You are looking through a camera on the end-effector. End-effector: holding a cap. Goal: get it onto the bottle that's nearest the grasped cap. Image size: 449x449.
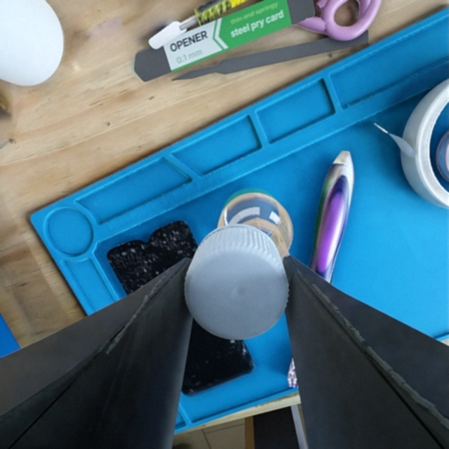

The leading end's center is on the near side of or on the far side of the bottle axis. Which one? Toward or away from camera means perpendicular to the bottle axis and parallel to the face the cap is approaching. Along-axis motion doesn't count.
Near side
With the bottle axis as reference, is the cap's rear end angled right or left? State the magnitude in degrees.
1° left
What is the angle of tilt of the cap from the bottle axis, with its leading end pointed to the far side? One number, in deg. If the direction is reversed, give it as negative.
-1
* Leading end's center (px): [237, 265]
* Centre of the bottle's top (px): [259, 254]
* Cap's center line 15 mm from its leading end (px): [236, 283]
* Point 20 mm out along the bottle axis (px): [263, 271]
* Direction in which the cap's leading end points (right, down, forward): [0.06, -0.24, 0.97]
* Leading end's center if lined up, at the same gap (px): [264, 274]
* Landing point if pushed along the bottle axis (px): [237, 247]
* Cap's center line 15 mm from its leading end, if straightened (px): [237, 281]
